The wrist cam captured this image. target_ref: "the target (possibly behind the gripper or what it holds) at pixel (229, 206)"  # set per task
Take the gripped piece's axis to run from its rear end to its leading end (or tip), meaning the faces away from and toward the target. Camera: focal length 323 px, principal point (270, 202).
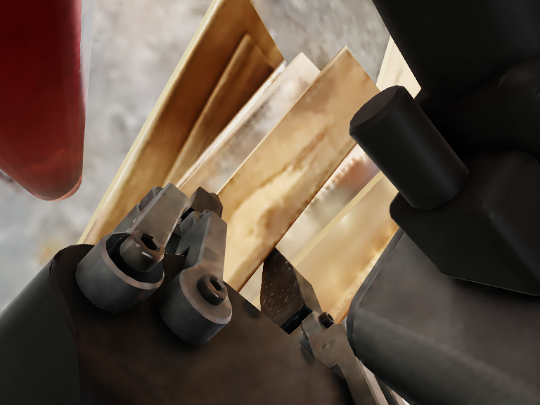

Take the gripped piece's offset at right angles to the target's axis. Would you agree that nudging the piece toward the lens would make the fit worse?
No
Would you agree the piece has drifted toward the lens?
No
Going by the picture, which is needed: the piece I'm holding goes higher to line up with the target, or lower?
lower
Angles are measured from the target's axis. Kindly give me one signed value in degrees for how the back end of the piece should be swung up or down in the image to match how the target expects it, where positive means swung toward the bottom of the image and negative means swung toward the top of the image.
+2°
